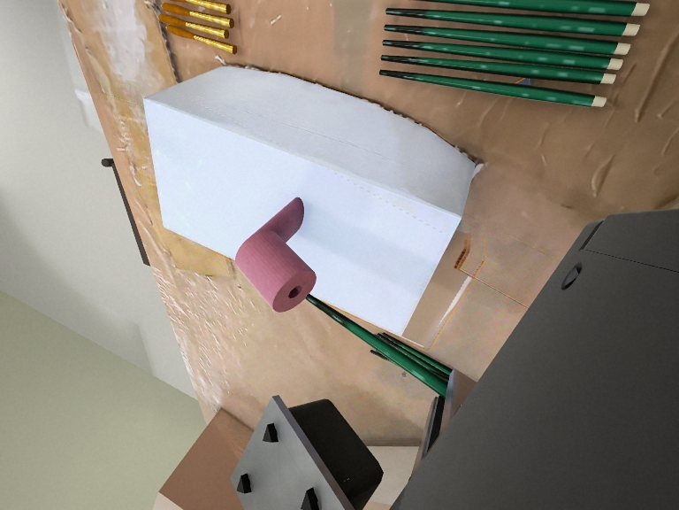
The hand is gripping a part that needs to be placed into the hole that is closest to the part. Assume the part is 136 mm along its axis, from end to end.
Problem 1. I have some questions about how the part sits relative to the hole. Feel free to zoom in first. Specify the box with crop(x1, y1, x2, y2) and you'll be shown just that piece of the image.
crop(260, 260, 360, 360)
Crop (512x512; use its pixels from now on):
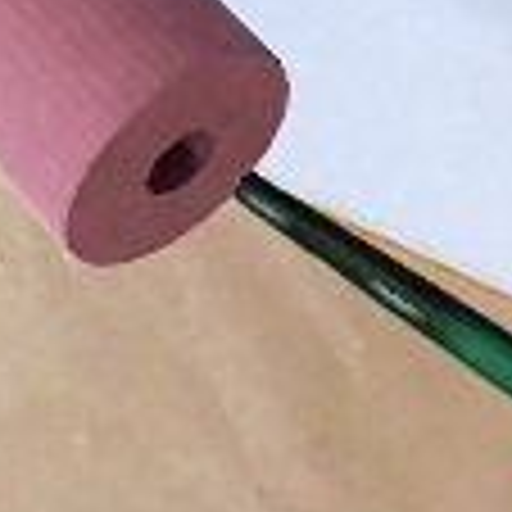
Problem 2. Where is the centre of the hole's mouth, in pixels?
(181, 162)
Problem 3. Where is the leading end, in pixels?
(236, 180)
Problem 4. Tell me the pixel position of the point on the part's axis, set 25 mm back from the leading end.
(443, 320)
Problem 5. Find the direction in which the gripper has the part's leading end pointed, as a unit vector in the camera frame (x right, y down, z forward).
[-0.82, -0.49, 0.30]
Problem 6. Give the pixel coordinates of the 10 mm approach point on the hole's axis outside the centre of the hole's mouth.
(242, 228)
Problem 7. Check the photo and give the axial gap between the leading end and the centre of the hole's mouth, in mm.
7.0 mm
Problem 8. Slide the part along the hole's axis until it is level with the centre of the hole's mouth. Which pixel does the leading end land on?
(193, 134)
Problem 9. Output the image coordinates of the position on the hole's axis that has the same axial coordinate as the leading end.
(224, 208)
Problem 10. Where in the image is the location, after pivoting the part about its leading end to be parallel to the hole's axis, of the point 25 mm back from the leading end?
(402, 358)
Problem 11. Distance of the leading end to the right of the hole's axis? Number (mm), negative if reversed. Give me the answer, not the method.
2.7
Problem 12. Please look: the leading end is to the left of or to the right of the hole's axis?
right
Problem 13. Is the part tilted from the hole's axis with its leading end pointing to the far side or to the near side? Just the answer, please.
near side
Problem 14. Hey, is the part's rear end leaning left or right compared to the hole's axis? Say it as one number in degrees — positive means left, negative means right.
-12
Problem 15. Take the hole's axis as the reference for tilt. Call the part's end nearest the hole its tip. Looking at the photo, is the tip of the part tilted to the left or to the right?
To the left.
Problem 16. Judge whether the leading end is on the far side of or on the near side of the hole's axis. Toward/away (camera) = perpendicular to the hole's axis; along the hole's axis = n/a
near side
